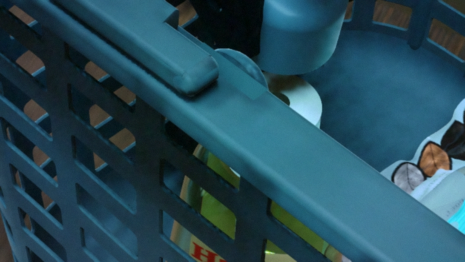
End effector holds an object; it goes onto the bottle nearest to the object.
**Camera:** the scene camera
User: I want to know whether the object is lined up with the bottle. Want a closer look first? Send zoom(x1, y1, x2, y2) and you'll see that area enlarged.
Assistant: zoom(130, 0, 380, 250)
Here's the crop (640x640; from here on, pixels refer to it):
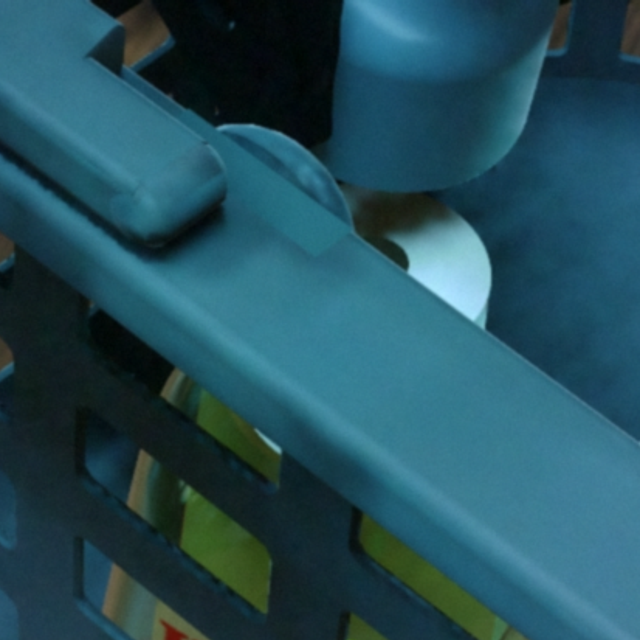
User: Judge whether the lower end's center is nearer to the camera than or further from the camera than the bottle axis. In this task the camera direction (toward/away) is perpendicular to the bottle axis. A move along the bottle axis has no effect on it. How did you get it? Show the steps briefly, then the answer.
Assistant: Lower end at [385, 77], bottle at [376, 261]
Gap along the axis ≈ 19.1 mm
Pushed straight on, it lands at [369, 191]
Its miss has a component of 68.2 px further from the camera
Scale that way ≈ 6.1 px/mm
Offset = 68.2 / 6.1 = 11.2 mm
Answer: further
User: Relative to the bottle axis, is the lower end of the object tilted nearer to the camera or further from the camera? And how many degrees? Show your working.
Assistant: Lower end at [385, 77]
10 mm back along its center line: [400, 21]
If it were straight, that would be at [394, 14]
The difference has a component of 5.4 px nearer to the camera
At about 6.04 px/mm, that's 5.4 / 6.04 = 0.9 mm
Its tail end leans asin(0.9 / 10) = 5° that way, so its lower end points further from the camera
Answer: 5° further
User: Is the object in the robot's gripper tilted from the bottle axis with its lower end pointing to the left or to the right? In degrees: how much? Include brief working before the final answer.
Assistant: Lower end at [385, 77]
10 mm back along its center line: [400, 21]
If it were straight, that would be at [394, 14]
The difference has a component of 7.1 px to the right
At about 8.78 px/mm, that's 7.1 / 8.78 = 0.8 mm
Its tail end leans asin(0.8 / 10) = 5° that way, so its lower end points to the left
Answer: 5° left
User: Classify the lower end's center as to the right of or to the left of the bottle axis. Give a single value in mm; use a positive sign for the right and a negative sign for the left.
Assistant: -2.0
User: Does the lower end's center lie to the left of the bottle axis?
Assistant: yes
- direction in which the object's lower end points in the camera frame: [-0.15, 0.58, 0.80]
